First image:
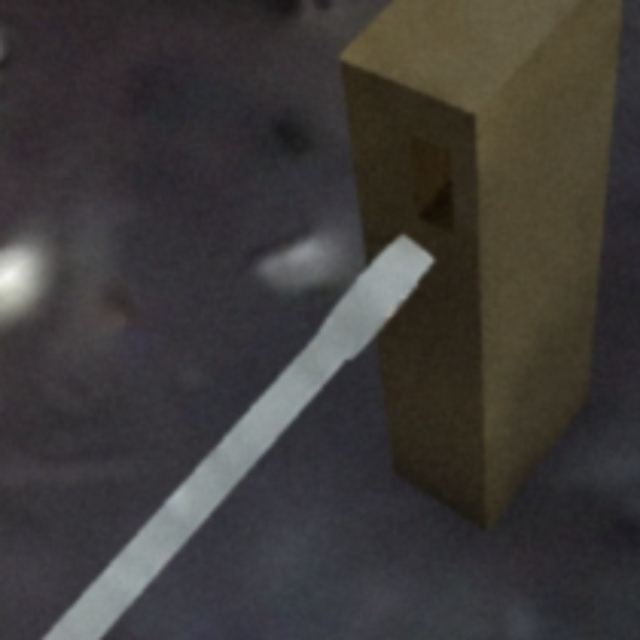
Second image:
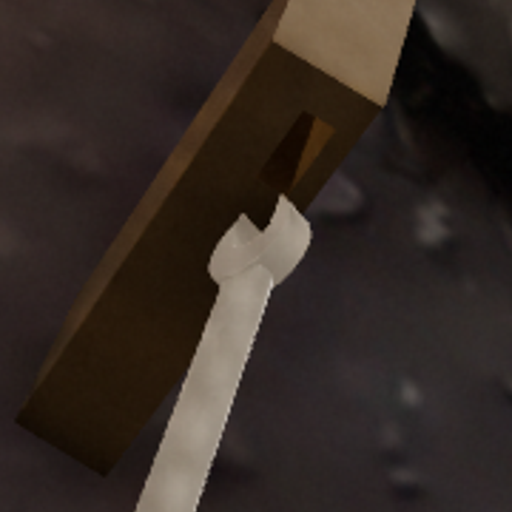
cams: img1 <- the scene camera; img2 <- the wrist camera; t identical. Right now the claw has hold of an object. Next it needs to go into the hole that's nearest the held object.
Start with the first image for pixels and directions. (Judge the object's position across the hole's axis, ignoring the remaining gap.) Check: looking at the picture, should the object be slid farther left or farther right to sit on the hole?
Farther left
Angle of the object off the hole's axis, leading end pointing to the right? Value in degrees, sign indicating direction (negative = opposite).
0
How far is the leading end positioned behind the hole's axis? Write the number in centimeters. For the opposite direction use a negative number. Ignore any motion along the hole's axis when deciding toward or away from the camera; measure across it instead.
+0.50
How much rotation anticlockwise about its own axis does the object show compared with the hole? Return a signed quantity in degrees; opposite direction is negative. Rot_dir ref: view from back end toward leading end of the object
-23
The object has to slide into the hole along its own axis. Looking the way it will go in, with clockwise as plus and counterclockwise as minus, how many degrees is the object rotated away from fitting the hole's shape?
+23°
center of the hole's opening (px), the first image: (432, 185)
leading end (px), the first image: (410, 259)
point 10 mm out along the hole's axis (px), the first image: (385, 238)
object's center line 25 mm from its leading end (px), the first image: (285, 399)
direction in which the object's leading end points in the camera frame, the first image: [0.68, -0.63, 0.37]
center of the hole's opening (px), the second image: (295, 153)
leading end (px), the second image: (272, 214)
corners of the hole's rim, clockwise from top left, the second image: (303, 109), (336, 129), (287, 196), (255, 177)
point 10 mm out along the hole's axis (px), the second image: (279, 196)
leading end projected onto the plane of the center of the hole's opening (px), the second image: (283, 183)
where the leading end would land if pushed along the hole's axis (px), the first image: (443, 221)
